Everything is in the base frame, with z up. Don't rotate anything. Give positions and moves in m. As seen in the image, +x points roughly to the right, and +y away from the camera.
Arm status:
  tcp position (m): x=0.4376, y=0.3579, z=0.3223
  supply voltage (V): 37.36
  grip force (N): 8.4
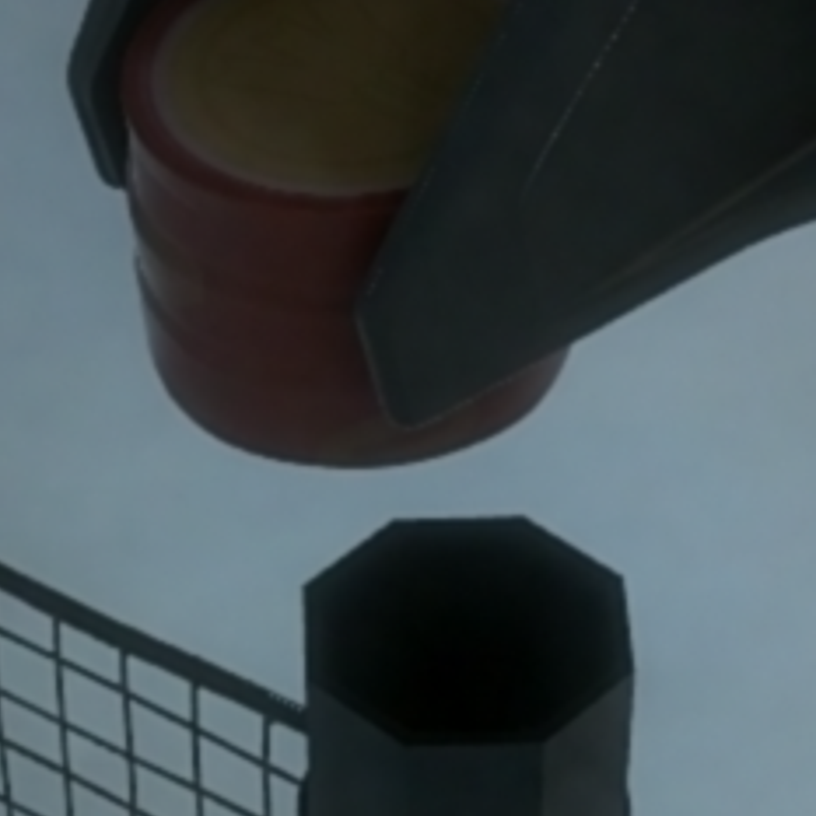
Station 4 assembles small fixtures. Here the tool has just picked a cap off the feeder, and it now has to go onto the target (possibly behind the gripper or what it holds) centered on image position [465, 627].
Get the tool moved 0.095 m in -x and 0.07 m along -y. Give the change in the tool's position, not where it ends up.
x=-0.0950, y=-0.0700, z=0.0000
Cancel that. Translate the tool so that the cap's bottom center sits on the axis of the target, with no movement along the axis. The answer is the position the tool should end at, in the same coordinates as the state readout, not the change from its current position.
x=0.4452, y=0.3534, z=0.3223
